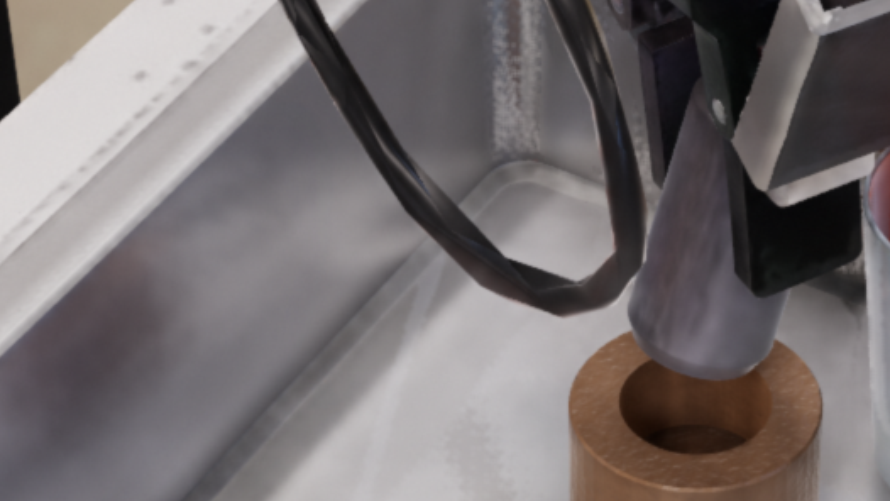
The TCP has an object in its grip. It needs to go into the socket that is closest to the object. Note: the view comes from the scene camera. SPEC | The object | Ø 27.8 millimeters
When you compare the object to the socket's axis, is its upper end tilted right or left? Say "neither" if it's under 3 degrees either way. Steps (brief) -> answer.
Leading end at [694, 343]
20 mm back along its center line: [722, 253]
If it were straight, that would be at [695, 261]
The difference has a component of 26.8 px right
At about 5.49 px/mm, that's 26.8 / 5.49 = 4.9 mm
Its upper end leans asin(4.9 / 20) = 14° that way, so its leading end points left
Final answer: right
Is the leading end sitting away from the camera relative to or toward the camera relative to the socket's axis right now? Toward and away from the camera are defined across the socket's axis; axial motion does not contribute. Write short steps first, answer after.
Leading end at [694, 343], socket at [695, 401]
Gap along the axis ≈ 10.6 mm
Pushed straight in, it lands at [693, 385]
Its miss has a component of 15.8 px away from the camera
Scale that way ≈ 3.64 px/mm
Offset = 15.8 / 3.64 = 4.3 mm
Final answer: away
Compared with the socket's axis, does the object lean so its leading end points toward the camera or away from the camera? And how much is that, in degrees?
10 degrees toward
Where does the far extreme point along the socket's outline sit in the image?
[696, 350]
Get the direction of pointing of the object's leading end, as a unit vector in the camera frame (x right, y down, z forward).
[-0.25, 0.83, 0.50]
